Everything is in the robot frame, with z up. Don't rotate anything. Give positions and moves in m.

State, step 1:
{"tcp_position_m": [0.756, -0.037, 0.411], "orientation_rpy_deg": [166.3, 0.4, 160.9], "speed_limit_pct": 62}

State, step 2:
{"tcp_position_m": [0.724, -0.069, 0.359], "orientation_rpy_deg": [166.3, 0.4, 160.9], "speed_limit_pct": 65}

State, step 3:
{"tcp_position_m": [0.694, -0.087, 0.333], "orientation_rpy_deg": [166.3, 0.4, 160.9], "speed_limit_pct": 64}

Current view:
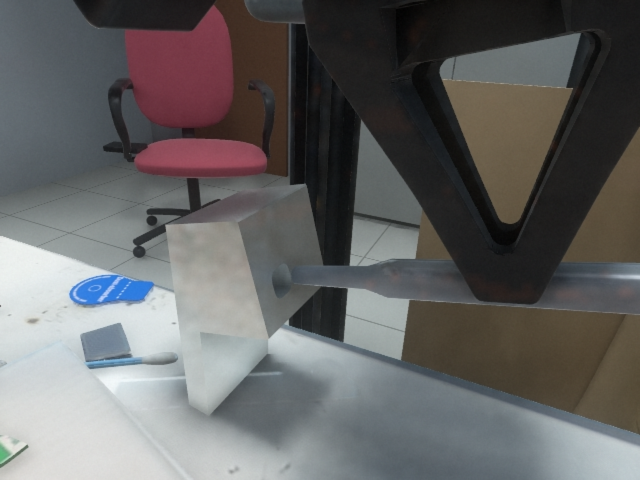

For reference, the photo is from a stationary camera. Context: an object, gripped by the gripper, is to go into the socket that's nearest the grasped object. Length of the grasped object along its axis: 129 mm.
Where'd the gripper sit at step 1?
[0.756, -0.037, 0.411]
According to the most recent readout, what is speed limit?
64%
